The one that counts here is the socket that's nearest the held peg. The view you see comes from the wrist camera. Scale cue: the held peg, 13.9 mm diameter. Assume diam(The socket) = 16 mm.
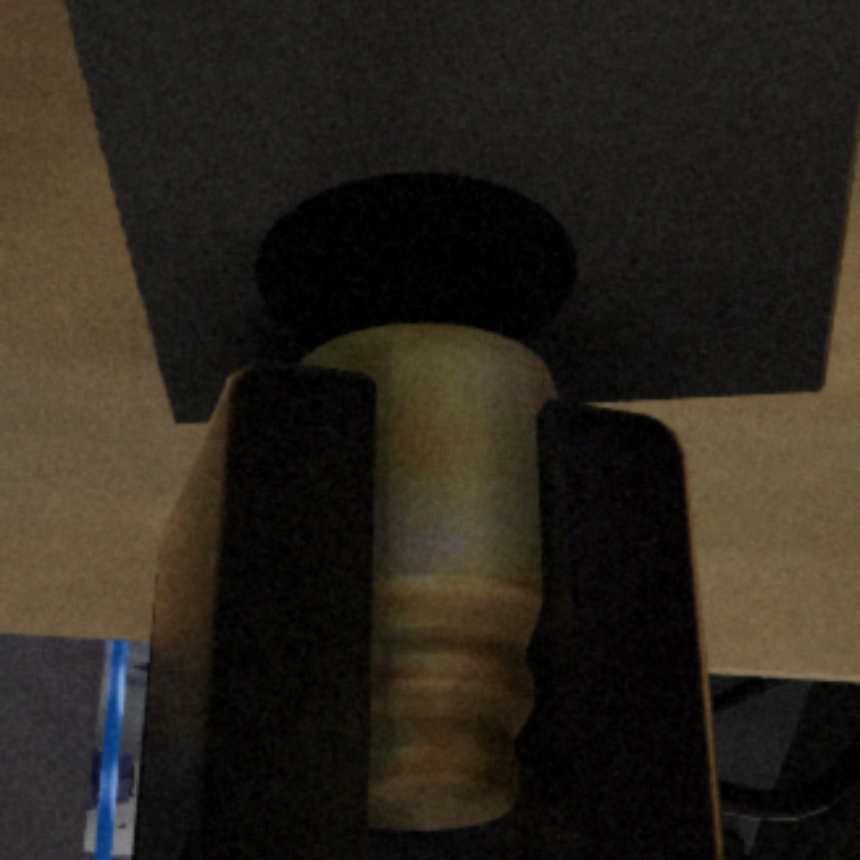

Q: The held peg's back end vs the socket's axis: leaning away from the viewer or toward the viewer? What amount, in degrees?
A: away, 8°

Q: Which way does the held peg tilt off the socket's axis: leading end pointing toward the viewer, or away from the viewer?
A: toward

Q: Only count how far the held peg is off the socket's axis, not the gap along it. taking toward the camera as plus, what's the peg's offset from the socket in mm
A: -4.6 mm

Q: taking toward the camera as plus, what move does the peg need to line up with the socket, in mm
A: +4.6 mm
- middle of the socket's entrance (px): (417, 273)
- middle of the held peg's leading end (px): (422, 378)
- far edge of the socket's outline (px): (418, 363)
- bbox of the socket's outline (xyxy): [254, 172, 577, 364]
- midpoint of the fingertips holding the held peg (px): (415, 464)
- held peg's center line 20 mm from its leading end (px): (421, 791)
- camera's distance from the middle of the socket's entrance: 10.7 cm
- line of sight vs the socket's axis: 54°
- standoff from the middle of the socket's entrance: 3.1 mm
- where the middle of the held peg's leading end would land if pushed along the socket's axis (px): (421, 326)
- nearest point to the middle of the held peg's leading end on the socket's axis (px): (417, 325)
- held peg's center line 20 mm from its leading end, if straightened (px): (427, 769)
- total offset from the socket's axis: 4.6 mm
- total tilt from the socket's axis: 8°
